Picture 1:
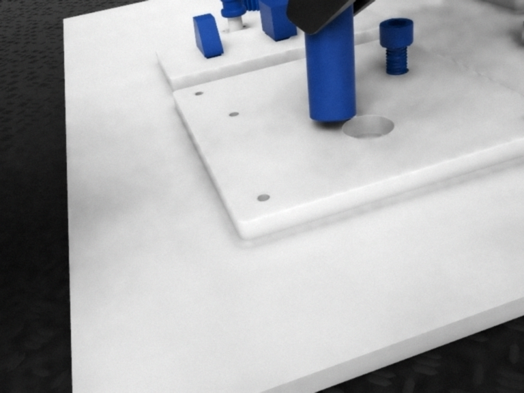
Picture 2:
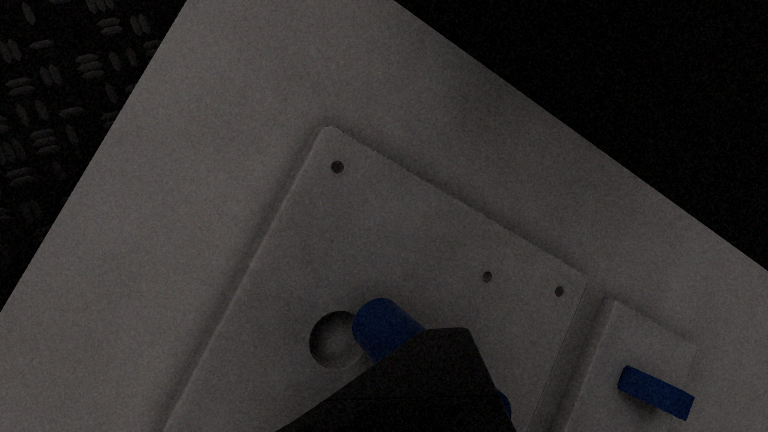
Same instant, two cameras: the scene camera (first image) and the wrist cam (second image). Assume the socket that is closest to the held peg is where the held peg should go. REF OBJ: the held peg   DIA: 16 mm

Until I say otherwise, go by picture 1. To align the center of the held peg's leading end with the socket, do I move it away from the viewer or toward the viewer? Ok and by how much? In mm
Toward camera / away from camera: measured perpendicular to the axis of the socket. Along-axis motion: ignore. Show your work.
Picture 1: leading end at (333, 116), socket at (367, 126)
Picture 2: leading end at (376, 322), socket at (338, 340)
Let g be the gap along the axis, d the offset away from picture 1's camera, and s the offset to the right in picture 1
s ≈ -11.5 mm
In picture 1 it looks 4.1 mm out along the axis: 0.89 g + 0.45 d + 0.02 s = 4.1
In picture 2 it looks 3.1 mm out along the axis: 0.37 g + 0.93 d + 0.05 s = 3.1
Solving: g = 3.6 mm, d = 2.5 mm
So: toward, 2.5 mm
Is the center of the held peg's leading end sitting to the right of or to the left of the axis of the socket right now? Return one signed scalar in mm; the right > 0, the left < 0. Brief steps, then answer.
Leading end at (333, 116), socket at (367, 126)
Gap along the axis ≈ 3.5 mm
Pushed straight in, it lands at (333, 125)
Its miss has a component of 34.1 px to the left
Scale that way ≈ 2.96 px/mm
Offset = 34.1 / 2.96 = 11.5 mm
So: -11.5
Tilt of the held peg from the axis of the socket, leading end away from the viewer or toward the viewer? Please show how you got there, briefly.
Leading end at (333, 116)
20 mm back along its center line: (330, 56)
If it were straight, that would be at (328, 60)
The difference has a component of 4.7 px away from the viewer
At about 1.07 px/mm, that's 4.7 / 1.07 = 4.4 mm
Its rear end leans asin(4.4 / 20) = 13° that way, so its leading end points toward the viewer
So: toward
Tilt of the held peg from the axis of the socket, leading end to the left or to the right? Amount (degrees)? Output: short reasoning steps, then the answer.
Leading end at (333, 116)
20 mm back along its center line: (330, 56)
If it were straight, that would be at (328, 60)
The difference has a component of 1.3 px to the right
At about 3.09 px/mm, that's 1.3 / 3.09 = 0.4 mm
Its rear end leans asin(0.4 / 20) = 1° that way, so its leading end points to the left
So: left, 1°
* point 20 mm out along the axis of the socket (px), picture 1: (365, 69)
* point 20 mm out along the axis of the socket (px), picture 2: (356, 363)
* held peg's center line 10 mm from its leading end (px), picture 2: (391, 338)
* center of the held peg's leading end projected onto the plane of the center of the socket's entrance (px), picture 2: (373, 319)
